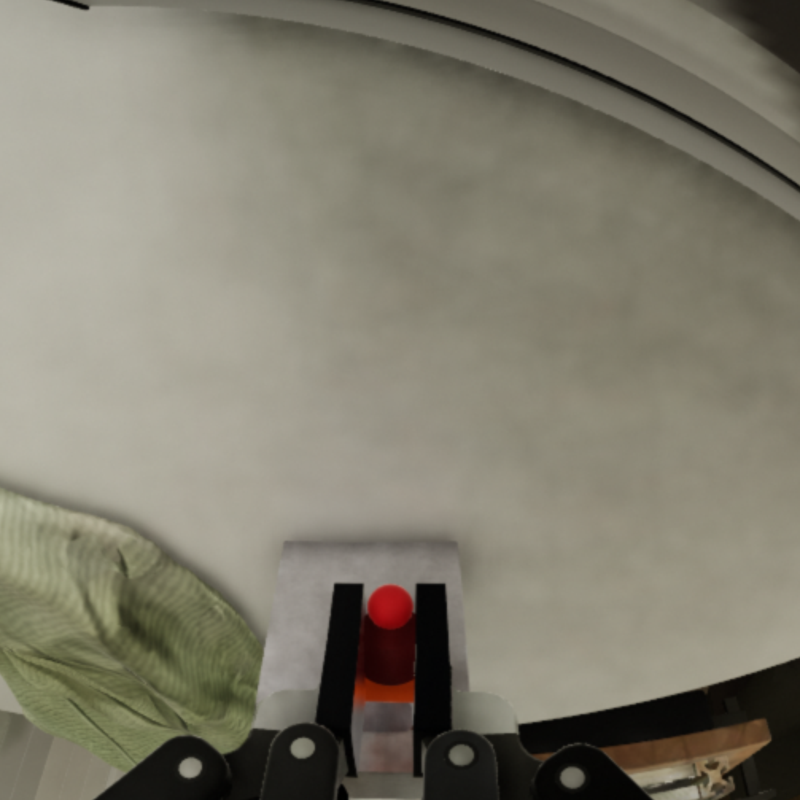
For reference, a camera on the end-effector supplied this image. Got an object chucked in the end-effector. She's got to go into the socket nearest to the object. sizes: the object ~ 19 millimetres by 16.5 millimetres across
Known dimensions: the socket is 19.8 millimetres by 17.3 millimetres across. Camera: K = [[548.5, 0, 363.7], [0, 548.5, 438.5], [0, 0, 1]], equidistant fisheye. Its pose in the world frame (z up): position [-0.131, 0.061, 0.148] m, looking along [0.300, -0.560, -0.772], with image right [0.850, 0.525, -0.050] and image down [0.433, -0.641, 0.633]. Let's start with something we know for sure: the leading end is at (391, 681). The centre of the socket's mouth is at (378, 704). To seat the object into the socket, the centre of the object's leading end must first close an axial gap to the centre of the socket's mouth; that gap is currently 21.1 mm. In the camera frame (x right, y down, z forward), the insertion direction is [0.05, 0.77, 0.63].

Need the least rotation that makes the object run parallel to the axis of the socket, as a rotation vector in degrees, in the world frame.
[11, 8, 0]

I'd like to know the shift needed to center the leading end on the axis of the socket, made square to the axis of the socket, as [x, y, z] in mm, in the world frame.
[-3.2, -2.2, -2.5]

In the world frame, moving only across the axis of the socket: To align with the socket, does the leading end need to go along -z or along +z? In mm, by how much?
2.5 mm -z

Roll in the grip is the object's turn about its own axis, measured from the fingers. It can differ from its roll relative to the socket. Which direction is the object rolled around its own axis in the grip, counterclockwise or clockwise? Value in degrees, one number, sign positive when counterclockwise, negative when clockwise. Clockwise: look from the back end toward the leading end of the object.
-0.4

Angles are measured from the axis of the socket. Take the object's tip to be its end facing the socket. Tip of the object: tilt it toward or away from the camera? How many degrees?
Away, 13.5°

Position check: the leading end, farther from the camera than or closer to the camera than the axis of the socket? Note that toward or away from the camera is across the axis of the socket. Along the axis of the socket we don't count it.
Closer

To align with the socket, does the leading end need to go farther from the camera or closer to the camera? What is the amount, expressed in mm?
2.8 mm farther

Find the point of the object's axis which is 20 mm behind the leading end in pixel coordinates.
(390, 625)

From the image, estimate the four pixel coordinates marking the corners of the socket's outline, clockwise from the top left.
(344, 677), (413, 677), (413, 732), (340, 731)

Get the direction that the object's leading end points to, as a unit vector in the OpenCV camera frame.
[0.04, 0.90, 0.43]

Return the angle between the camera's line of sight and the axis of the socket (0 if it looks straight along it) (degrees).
23.0
